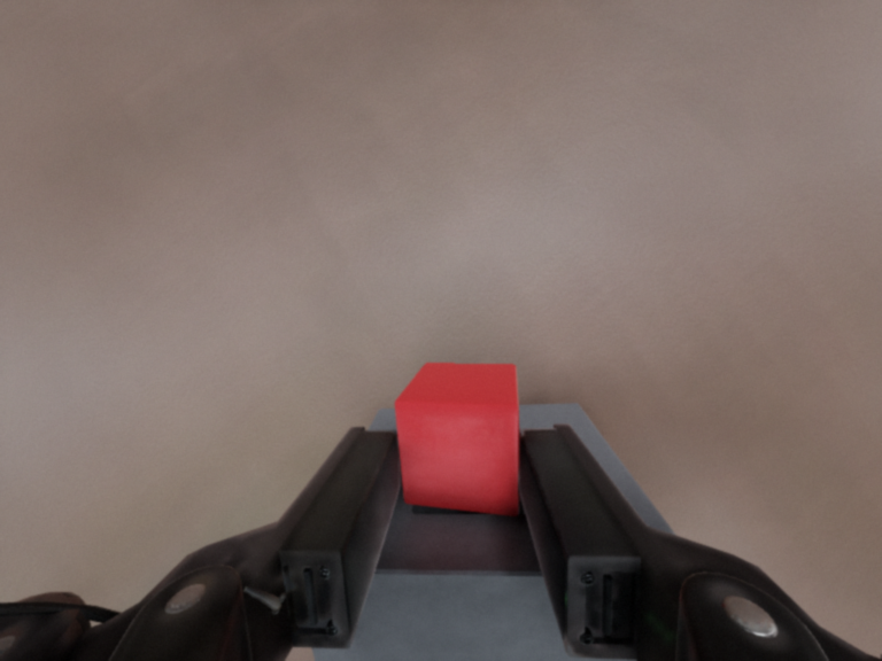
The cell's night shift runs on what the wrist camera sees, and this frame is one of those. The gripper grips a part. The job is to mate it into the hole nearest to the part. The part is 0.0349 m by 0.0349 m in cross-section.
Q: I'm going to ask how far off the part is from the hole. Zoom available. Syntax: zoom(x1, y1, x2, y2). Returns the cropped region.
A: zoom(330, 300, 590, 560)
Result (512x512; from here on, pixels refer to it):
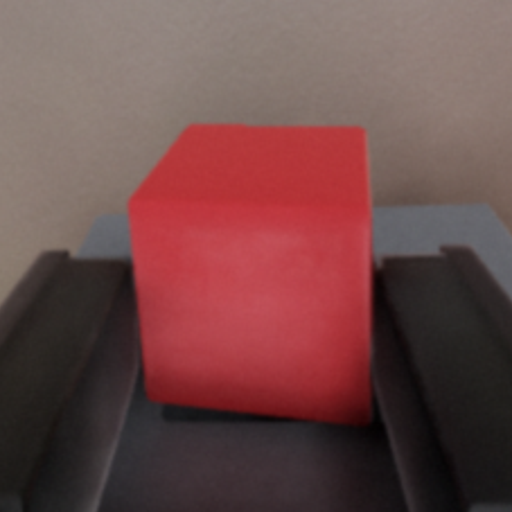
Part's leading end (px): [269, 341]
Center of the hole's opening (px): [278, 336]
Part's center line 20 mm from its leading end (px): [264, 239]
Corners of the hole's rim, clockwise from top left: [188, 276], [366, 272], [408, 421], [160, 422]
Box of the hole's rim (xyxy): [160, 272, 408, 422]
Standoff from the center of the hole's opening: 0.8 mm
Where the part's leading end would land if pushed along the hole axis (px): [269, 345]
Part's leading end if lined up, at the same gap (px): [278, 332]

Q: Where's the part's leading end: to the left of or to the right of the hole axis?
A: Left

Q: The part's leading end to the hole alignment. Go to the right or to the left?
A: Right

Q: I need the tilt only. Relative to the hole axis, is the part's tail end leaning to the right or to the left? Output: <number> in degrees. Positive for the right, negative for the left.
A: 1

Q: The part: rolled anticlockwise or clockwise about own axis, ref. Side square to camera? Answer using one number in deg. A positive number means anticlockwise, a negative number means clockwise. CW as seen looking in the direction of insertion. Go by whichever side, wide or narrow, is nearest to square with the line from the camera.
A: -9

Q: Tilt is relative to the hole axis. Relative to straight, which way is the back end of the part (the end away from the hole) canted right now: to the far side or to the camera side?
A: Far side

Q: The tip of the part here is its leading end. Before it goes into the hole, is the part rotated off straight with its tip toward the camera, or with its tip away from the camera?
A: It's rotated with its tip toward the camera.

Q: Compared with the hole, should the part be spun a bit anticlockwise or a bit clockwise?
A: anticlockwise

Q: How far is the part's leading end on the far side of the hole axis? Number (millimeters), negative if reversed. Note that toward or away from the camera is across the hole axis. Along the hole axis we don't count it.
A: -2.3

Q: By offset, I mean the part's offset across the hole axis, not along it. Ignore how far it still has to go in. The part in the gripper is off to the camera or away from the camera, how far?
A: To the camera, 2.3 mm.

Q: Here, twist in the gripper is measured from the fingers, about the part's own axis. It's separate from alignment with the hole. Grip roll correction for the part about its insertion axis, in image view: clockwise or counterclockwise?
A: counterclockwise

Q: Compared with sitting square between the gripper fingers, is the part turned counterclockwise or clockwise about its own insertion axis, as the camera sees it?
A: Clockwise
